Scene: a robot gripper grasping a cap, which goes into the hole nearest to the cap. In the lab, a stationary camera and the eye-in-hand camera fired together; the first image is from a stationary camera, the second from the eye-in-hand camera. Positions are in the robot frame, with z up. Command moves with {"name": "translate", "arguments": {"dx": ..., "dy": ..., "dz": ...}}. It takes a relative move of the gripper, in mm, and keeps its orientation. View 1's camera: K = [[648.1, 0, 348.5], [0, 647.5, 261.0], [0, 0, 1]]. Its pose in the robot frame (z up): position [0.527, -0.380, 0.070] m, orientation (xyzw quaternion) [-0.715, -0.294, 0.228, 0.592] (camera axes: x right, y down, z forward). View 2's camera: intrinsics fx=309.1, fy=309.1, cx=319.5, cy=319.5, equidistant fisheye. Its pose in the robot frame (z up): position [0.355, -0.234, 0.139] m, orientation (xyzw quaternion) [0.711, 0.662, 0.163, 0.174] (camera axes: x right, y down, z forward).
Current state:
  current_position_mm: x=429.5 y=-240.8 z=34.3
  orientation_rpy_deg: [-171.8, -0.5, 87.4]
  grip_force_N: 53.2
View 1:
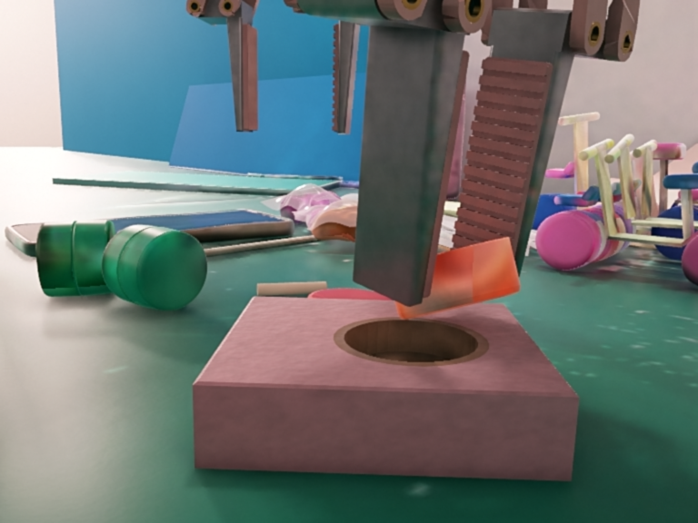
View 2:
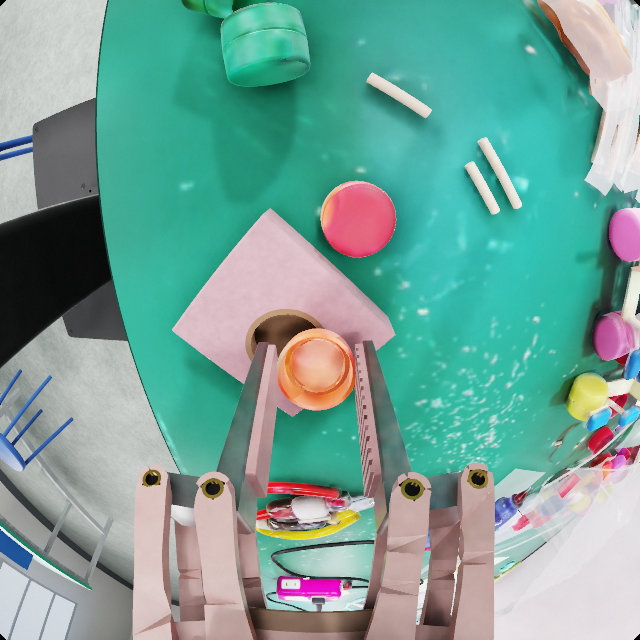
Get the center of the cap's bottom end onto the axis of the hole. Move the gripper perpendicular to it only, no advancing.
{"name": "translate", "arguments": {"dx": -5.3, "dy": -13.7, "dz": 0.0}}

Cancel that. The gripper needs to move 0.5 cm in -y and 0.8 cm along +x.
{"name": "translate", "arguments": {"dx": 8.0, "dy": -5.0, "dz": 0.0}}
